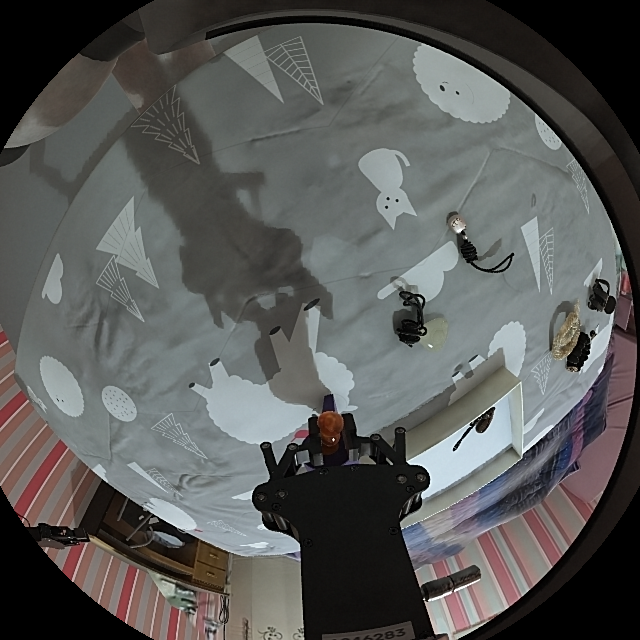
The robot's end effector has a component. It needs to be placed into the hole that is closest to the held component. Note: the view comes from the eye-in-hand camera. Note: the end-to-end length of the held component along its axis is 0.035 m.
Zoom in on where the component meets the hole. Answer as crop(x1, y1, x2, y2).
crop(290, 390, 390, 490)
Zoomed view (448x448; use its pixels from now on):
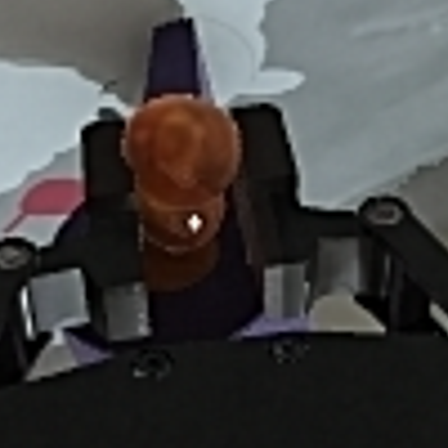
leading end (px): (177, 245)
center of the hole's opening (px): (167, 254)

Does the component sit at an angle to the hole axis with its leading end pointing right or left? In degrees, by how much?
10° left

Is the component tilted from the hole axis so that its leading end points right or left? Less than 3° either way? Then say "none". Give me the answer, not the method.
left
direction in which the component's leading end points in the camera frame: [0.01, 0.88, 0.47]
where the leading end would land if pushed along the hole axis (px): (177, 245)
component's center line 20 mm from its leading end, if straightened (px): (152, 169)

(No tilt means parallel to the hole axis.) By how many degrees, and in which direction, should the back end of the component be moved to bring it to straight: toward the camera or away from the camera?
8°, away from the camera

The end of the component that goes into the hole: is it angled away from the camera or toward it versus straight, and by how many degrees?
Away from the camera, 8°
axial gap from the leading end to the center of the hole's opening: 0.000 m
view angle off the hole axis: 40°
